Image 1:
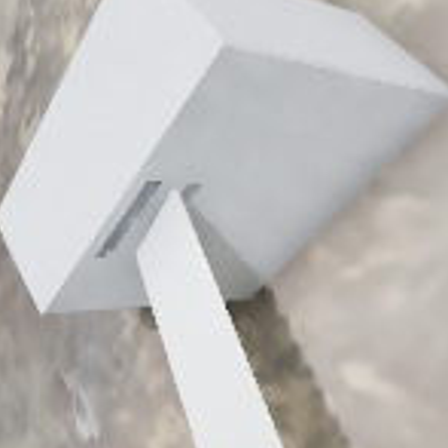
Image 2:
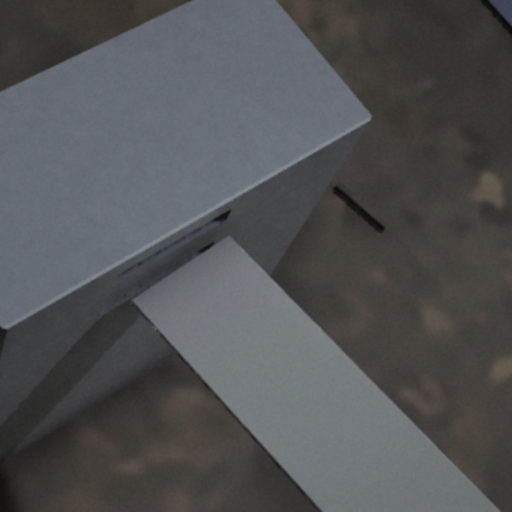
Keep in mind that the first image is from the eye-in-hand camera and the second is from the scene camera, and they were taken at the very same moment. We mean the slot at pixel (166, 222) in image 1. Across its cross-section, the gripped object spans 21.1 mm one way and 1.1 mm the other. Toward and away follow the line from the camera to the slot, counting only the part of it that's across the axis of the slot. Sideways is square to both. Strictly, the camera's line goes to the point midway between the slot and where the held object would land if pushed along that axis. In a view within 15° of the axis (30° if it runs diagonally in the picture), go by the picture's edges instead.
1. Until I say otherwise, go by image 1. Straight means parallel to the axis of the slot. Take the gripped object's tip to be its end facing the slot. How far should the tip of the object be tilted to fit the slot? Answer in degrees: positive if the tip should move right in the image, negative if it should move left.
-10°

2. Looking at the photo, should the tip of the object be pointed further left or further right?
It should be pointed further left.

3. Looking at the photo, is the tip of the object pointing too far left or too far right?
It's pointing too far right.

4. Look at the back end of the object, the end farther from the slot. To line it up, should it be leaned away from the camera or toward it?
Away

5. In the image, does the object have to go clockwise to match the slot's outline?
Yes.

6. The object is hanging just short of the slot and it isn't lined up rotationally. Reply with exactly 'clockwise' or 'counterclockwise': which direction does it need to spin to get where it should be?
clockwise

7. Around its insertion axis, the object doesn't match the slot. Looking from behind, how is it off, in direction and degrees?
Counter-clockwise by 8°

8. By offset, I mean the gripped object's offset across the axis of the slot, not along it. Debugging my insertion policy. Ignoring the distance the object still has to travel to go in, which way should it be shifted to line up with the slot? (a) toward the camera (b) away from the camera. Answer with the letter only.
b

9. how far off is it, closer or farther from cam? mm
closer, 6.0 mm

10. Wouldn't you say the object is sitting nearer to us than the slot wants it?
Yes

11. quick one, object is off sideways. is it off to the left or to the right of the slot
to the left
